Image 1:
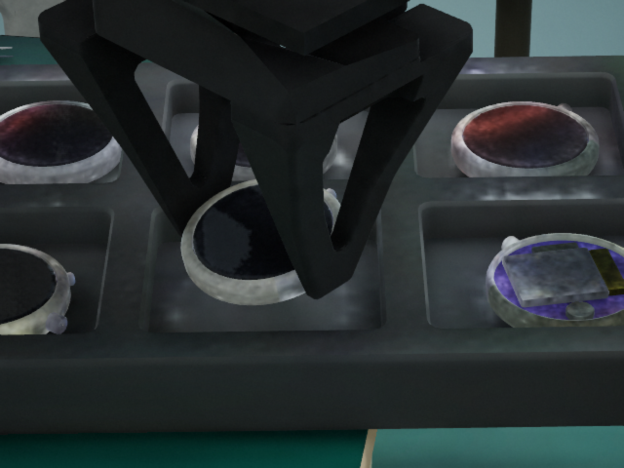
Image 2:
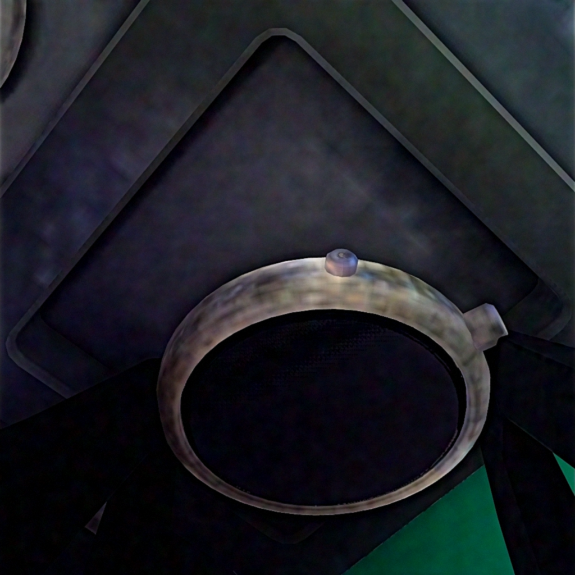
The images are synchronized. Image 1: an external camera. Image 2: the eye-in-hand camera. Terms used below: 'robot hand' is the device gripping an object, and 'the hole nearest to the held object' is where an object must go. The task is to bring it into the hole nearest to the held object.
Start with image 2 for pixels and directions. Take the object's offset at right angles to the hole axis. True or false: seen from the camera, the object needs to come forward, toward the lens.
True

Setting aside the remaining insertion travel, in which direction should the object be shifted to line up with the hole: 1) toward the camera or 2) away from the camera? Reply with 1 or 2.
1

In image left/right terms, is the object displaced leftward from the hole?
No

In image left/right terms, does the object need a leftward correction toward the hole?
Yes

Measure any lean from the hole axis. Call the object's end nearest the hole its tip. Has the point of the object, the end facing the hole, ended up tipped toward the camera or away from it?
Toward the camera

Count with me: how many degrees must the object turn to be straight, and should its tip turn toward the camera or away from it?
12 degrees, away from the camera.
